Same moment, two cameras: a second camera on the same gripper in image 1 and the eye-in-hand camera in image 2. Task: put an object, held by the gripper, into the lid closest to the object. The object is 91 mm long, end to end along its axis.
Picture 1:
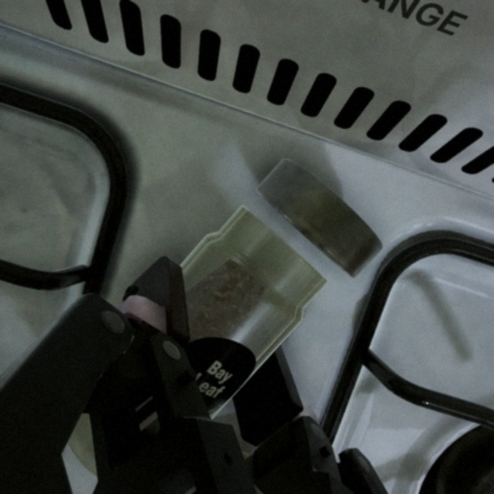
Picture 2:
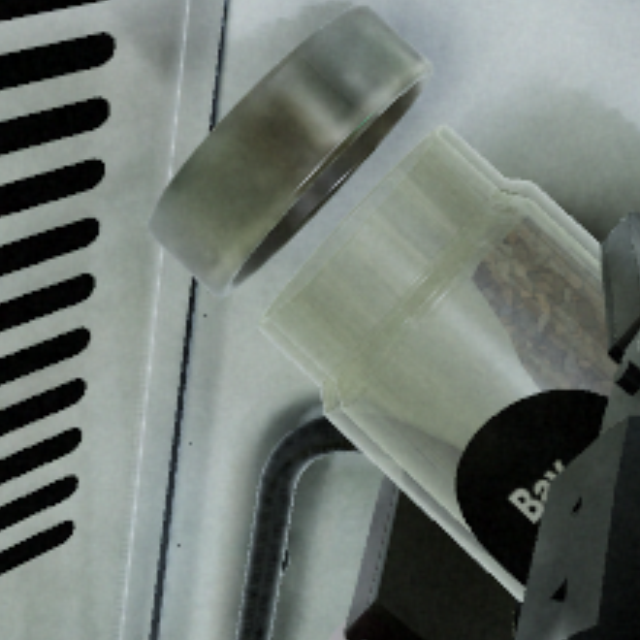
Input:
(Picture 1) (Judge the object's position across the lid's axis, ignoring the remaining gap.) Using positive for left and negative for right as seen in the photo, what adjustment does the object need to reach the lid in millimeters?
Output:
-2.6 mm
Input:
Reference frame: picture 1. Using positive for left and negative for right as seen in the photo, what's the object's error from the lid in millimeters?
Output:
+2.6 mm
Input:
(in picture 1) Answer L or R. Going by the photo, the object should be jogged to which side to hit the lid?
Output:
R
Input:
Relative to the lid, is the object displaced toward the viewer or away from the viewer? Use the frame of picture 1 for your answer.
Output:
Toward the viewer
